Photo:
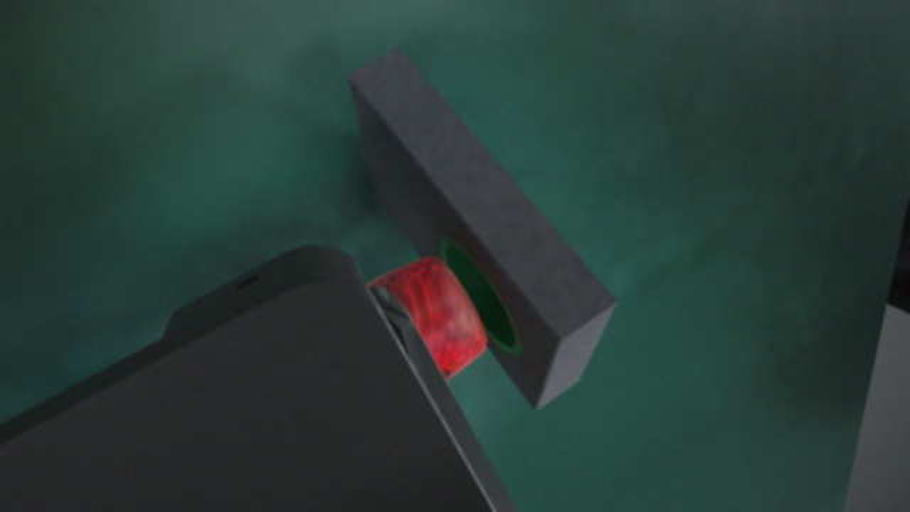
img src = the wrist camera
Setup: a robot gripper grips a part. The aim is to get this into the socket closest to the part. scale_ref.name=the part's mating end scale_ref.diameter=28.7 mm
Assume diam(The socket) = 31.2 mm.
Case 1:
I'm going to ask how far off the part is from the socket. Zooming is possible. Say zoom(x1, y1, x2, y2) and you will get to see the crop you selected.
zoom(380, 160, 600, 380)
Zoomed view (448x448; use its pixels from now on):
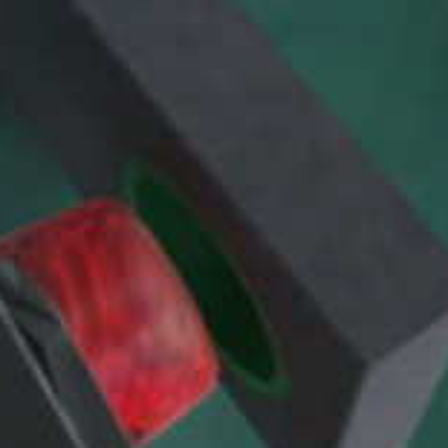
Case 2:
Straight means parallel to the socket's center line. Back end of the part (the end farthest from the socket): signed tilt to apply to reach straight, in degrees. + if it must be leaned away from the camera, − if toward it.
-4°
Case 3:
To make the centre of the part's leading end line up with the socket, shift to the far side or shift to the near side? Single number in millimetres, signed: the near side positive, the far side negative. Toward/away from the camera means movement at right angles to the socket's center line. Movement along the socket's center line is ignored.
-14.7
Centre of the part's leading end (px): (169, 285)
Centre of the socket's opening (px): (202, 279)
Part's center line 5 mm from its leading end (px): (133, 306)
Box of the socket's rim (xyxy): [134, 176, 275, 381]
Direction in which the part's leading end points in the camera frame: [0.86, -0.49, 0.17]
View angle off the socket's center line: 76 deg
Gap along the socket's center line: 7.4 mm
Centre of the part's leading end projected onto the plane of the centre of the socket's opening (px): (220, 253)
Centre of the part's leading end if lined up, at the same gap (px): (155, 310)
